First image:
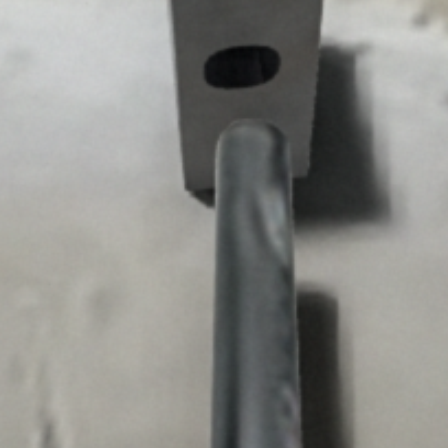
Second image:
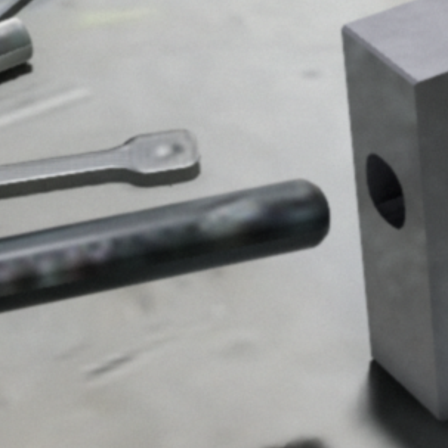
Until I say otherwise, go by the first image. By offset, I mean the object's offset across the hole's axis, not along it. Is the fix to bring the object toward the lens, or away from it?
Away from the lens, 1 mm.
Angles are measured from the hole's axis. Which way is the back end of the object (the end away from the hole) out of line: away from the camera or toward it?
Toward it
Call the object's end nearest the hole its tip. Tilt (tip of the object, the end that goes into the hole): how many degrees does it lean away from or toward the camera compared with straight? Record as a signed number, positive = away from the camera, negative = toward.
5.6°
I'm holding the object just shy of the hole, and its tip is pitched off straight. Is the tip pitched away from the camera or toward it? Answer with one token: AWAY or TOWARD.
AWAY
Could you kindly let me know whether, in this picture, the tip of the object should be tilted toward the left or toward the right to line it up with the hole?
The tip should be tilted toward the left.
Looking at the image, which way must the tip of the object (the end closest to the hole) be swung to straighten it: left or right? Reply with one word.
left
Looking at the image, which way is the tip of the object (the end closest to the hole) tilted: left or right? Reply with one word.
right
